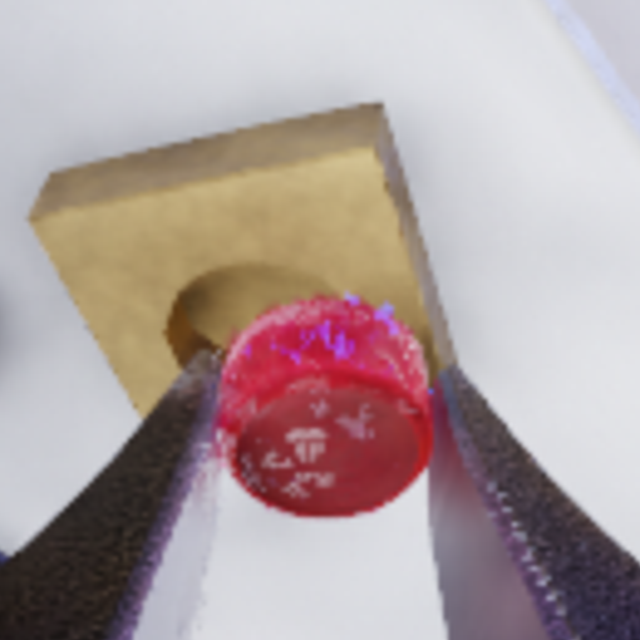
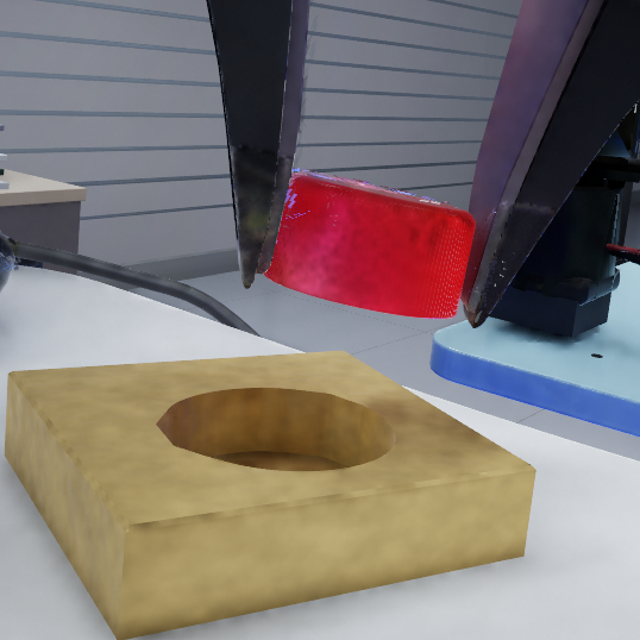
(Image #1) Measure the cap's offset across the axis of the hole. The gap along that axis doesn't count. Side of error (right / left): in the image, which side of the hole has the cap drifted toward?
Right

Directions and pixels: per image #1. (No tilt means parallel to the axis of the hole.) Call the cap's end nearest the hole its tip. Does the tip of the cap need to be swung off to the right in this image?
Yes.

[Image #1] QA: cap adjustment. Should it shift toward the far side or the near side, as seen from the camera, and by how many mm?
Far side, 13.1 mm

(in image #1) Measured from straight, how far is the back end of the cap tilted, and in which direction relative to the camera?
4.8°, toward the camera

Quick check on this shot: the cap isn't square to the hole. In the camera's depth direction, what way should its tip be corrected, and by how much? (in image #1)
Toward the camera, 4.8°
